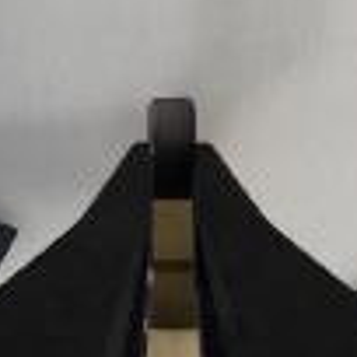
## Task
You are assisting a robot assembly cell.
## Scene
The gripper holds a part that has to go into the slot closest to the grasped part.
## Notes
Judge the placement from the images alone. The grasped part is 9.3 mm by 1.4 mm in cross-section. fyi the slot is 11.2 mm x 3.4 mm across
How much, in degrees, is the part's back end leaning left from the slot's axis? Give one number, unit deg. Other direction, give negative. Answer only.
0

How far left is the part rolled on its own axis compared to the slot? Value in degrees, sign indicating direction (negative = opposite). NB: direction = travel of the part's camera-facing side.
+3

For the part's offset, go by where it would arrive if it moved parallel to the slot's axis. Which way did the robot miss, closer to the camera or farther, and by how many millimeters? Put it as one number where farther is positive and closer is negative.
+3.0 mm

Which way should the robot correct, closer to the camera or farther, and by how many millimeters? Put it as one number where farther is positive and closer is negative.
-3.0 mm

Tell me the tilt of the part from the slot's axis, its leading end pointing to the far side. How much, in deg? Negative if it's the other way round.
-12

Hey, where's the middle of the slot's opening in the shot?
[174, 265]

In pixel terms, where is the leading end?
[172, 198]

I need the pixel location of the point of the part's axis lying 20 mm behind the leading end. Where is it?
[170, 99]

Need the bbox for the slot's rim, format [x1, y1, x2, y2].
[146, 259, 203, 272]

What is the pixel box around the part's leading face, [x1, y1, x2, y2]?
[147, 196, 197, 200]

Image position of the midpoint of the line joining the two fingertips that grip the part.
[172, 167]

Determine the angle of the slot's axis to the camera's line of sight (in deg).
43°

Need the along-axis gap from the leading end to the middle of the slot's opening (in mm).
15.6 mm

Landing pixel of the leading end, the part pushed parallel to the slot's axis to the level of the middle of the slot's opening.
[174, 255]
